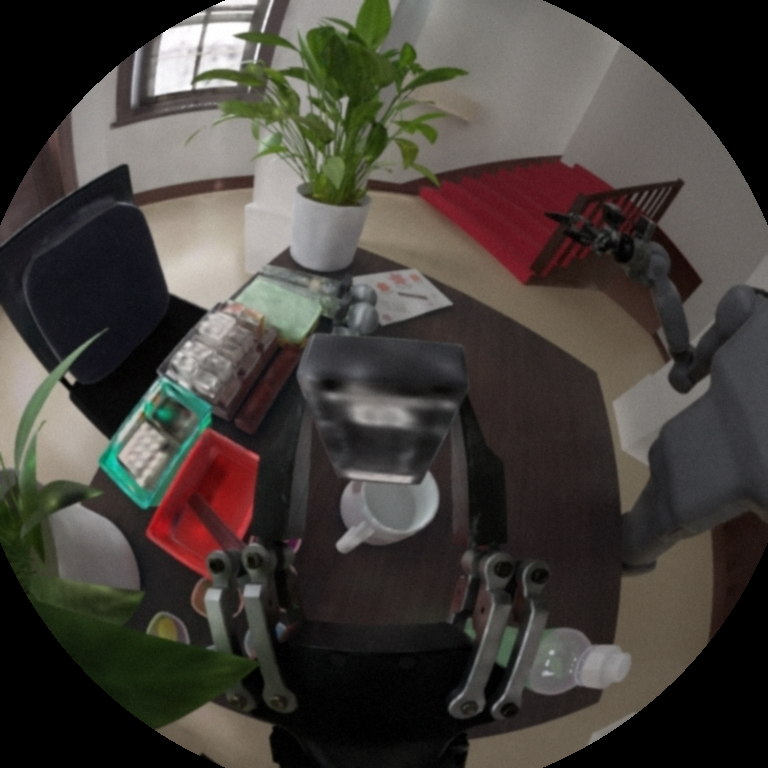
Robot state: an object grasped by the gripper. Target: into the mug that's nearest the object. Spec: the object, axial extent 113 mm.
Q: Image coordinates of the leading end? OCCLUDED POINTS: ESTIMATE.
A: (380, 471)

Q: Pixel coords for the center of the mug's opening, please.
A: (402, 493)

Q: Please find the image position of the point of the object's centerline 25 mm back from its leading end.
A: (381, 458)

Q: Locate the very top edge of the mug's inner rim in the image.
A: (401, 458)

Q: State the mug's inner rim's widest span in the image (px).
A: 75

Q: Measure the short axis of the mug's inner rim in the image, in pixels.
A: 69

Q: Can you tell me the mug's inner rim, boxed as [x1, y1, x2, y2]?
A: [365, 458, 436, 530]

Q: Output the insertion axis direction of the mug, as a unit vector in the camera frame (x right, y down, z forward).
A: [-0.29, 0.54, 0.79]

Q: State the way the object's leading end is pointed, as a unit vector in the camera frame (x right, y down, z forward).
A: [-0.02, 0.58, 0.82]

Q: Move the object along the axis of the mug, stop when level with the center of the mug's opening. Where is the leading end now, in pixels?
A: (352, 498)

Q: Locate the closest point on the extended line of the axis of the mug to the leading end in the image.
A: (447, 464)

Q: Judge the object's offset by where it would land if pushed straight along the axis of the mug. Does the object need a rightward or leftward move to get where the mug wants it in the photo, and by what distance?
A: Rightward, 50.1 mm

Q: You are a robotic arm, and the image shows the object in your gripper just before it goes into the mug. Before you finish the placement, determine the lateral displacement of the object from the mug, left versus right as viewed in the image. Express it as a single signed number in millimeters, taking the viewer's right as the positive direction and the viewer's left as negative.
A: -50.1 mm

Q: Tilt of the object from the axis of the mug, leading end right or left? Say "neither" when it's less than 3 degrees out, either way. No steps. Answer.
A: right

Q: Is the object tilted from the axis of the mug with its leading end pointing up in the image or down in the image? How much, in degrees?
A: 0.5 degrees down

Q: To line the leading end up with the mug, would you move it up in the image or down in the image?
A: up

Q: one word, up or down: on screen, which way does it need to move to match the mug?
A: up
